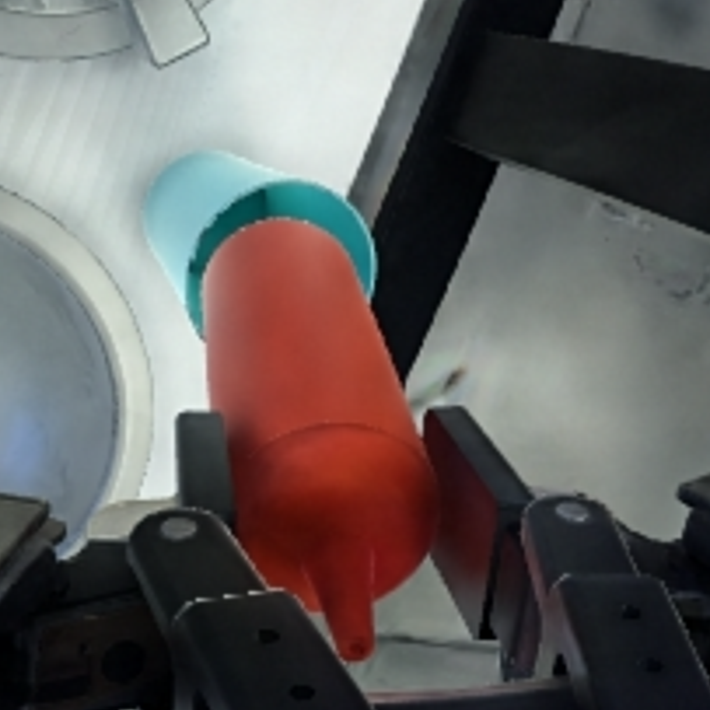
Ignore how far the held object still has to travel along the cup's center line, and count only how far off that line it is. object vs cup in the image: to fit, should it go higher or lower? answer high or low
low

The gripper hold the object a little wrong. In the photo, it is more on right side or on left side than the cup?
Left side

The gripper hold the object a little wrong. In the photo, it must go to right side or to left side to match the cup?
Right side

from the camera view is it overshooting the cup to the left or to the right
to the left

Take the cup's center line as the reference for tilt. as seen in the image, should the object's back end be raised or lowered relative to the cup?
it should be raised.

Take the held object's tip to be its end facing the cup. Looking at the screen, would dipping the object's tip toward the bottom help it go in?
Yes

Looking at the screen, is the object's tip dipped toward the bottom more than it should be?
No

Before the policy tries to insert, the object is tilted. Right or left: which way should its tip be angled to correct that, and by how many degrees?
Left, 14 degrees

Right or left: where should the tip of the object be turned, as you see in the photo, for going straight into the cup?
left

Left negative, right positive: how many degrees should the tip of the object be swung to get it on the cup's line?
-14°
